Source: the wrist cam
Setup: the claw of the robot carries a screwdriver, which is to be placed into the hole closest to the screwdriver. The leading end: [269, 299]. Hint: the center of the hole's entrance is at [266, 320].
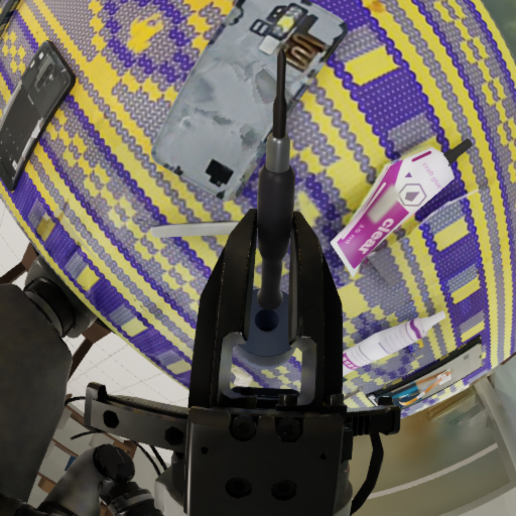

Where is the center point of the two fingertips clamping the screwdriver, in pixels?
[274, 212]

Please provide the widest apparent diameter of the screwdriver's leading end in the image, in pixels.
26 px

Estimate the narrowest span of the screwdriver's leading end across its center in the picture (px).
23 px

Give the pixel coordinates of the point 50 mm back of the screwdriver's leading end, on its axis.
[273, 245]

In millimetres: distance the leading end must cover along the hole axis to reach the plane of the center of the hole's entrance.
21.2 mm

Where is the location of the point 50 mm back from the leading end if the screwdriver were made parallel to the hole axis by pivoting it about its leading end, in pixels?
[274, 245]

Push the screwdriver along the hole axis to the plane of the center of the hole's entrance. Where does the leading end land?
[268, 314]

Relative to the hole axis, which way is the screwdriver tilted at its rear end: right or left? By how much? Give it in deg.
Left, 0.7°

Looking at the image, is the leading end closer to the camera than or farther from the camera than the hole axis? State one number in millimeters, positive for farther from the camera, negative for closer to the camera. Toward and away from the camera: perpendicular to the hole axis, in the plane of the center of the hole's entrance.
+4.5

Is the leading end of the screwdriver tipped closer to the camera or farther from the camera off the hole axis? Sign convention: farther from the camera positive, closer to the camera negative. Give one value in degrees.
+0.2
